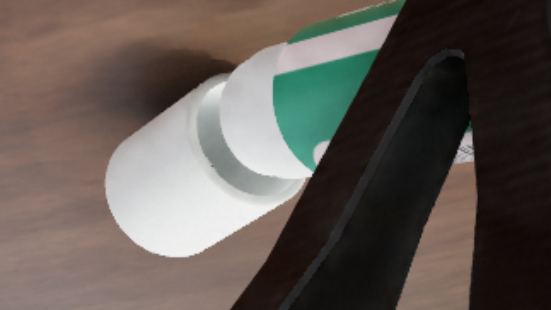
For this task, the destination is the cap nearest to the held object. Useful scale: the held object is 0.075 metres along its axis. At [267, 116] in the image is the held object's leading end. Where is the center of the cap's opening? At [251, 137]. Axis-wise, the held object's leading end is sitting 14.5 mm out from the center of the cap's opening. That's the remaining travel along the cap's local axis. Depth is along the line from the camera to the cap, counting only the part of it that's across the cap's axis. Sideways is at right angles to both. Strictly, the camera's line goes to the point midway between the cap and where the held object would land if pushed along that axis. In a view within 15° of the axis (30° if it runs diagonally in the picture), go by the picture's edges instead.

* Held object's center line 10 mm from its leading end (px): [317, 105]
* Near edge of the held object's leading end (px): [221, 143]
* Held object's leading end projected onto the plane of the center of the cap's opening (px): [201, 160]
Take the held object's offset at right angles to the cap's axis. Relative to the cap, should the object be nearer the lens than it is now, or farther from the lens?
Farther
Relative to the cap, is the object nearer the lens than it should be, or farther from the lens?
Nearer
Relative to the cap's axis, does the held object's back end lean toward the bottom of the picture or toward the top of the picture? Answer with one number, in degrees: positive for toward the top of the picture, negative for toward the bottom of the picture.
-13
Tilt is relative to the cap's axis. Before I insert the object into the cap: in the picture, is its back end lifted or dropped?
Dropped
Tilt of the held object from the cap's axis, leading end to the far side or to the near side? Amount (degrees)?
Far side, 9°
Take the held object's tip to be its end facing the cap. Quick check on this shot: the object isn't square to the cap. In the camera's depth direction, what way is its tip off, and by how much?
Away from the camera, 9°
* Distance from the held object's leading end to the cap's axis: 9.2 mm
